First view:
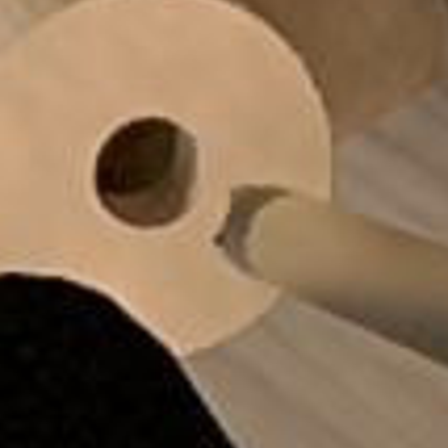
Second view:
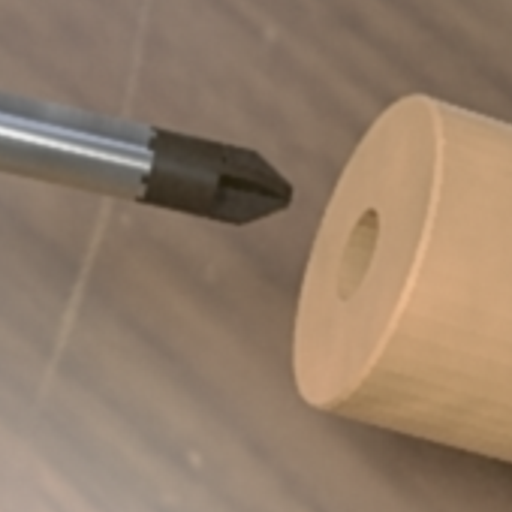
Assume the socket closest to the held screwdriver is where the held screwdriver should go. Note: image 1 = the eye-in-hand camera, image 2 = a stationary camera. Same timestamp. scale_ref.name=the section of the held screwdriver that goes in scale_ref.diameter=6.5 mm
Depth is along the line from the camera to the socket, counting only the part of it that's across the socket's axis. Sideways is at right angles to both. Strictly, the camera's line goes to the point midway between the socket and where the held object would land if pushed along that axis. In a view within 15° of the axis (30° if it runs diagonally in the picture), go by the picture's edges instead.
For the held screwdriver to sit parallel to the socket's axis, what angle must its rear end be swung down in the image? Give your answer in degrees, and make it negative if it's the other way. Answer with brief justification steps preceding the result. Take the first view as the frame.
Leading end at [241, 221]
30 mm back along its center line: [364, 271]
If it were straight, that would be at [323, 310]
The difference has a component of 36.2 px up in the image
At about 15.64 px/mm, that's 36.2 / 15.64 = 2.3 mm
Its rear end leans asin(2.3 / 30) = 4° that way, so its leading end points down in the image
Final answer: 4
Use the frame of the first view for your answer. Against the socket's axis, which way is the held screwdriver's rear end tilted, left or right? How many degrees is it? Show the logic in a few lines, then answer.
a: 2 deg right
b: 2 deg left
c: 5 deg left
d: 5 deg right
Leading end at [241, 221]
30 mm back along its center line: [364, 271]
If it were straight, that would be at [323, 310]
The difference has a component of 42.0 px right
At about 15.45 px/mm, that's 42.0 / 15.45 = 2.7 mm
Its rear end leans asin(2.7 / 30) = 5° that way, so its leading end points left
Final answer: d
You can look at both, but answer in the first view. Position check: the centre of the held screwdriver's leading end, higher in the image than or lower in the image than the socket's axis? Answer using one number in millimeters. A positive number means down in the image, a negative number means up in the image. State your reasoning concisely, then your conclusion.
Leading end at [241, 221], socket at [149, 172]
Gap along the axis ≈ 6.0 mm
Pushed straight in, it lands at [226, 205]
Its miss has a component of 36.8 px down in the image
Scale that way ≈ 13.64 px/mm
Offset = 36.8 / 13.64 = 2.7 mm
Final answer: 2.7
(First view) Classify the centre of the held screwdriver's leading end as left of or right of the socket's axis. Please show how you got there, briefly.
Leading end at [241, 221], socket at [149, 172]
Gap along the axis ≈ 6.0 mm
Pushed straight in, it lands at [226, 205]
Its miss has a component of 77.2 px right
Scale that way ≈ 13.62 px/mm
Offset = 77.2 / 13.62 = 5.7 mm
Final answer: Right
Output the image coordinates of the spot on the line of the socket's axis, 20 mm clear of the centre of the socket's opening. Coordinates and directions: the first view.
[193, 225]
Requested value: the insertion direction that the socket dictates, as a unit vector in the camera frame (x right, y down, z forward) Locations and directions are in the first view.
[-0.26, -0.02, 0.96]
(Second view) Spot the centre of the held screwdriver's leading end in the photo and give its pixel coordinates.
[289, 197]
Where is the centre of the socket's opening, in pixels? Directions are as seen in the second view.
[357, 255]
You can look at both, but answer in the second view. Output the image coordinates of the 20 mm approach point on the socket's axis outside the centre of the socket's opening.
[144, 189]
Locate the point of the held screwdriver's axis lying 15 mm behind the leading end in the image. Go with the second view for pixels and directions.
[129, 161]
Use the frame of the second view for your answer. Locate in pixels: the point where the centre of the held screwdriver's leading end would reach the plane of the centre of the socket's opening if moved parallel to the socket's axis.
[349, 216]
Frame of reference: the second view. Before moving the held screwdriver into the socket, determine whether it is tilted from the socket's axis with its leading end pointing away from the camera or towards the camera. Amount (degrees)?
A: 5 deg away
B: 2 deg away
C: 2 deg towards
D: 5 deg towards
D
